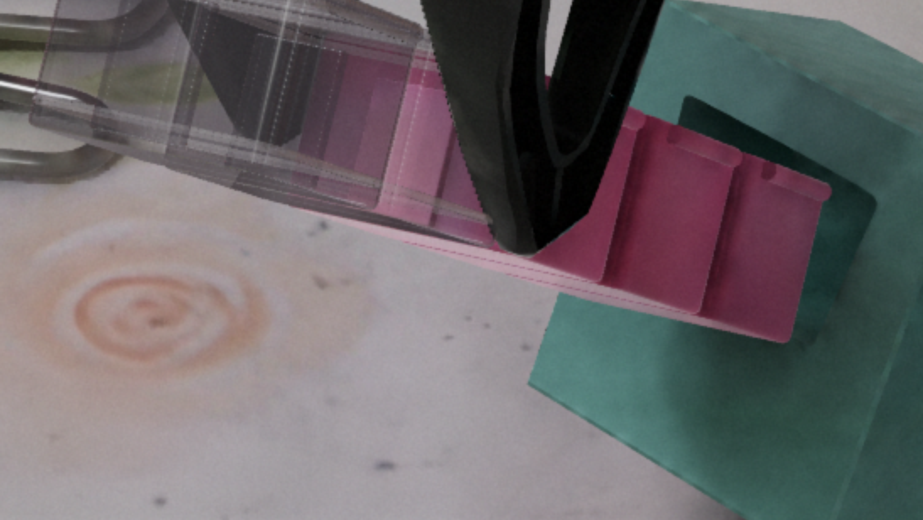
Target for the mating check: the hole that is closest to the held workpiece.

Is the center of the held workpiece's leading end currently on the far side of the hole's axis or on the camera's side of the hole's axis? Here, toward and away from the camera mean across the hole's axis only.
camera's side
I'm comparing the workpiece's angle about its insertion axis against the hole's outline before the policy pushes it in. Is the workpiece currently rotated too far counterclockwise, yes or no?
Yes.
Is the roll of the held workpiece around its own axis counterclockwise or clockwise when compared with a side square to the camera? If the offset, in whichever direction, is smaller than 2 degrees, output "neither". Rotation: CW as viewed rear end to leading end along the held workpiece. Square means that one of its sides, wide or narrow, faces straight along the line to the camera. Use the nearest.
counterclockwise
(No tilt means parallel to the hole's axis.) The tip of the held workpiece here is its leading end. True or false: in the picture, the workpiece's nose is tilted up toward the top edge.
False
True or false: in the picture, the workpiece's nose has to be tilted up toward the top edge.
True
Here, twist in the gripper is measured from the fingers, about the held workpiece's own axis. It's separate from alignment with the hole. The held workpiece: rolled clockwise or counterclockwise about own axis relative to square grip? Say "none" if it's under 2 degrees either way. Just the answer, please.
counterclockwise
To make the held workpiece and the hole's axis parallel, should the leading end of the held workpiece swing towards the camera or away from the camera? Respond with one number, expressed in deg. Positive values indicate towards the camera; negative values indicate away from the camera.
15
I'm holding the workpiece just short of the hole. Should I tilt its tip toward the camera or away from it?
Toward the camera.
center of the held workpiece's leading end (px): (707, 243)
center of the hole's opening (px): (753, 221)
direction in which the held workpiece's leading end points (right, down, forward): [0.43, 0.16, 0.89]
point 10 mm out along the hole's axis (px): (707, 217)
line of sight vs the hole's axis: 40 degrees
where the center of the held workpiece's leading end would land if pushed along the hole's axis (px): (762, 247)
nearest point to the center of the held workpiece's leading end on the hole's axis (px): (699, 216)
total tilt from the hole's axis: 17 degrees
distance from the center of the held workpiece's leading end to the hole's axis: 4.0 mm
